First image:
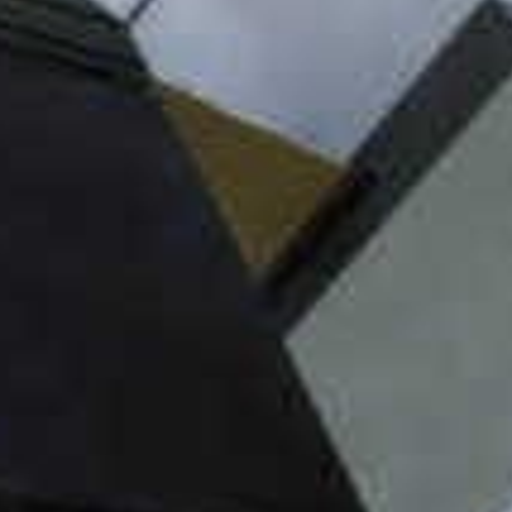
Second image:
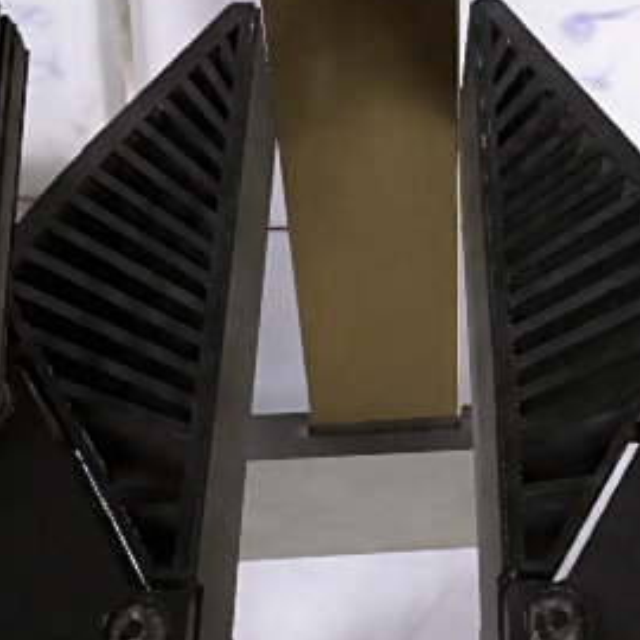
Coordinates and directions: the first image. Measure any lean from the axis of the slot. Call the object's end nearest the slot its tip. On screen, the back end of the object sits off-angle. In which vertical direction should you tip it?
Down

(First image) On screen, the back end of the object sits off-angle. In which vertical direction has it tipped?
Up

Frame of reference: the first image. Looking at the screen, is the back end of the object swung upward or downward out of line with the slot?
upward

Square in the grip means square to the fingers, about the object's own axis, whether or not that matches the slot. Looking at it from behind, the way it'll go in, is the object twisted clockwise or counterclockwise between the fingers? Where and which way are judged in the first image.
counterclockwise

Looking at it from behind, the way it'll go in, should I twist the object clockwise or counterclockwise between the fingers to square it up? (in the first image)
clockwise

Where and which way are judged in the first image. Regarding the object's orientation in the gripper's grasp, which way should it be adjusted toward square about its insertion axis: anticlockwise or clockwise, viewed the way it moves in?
Clockwise

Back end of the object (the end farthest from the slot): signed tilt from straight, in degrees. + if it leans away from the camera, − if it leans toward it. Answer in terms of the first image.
12°

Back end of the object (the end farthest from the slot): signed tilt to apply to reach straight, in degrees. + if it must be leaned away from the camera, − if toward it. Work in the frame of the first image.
-12°
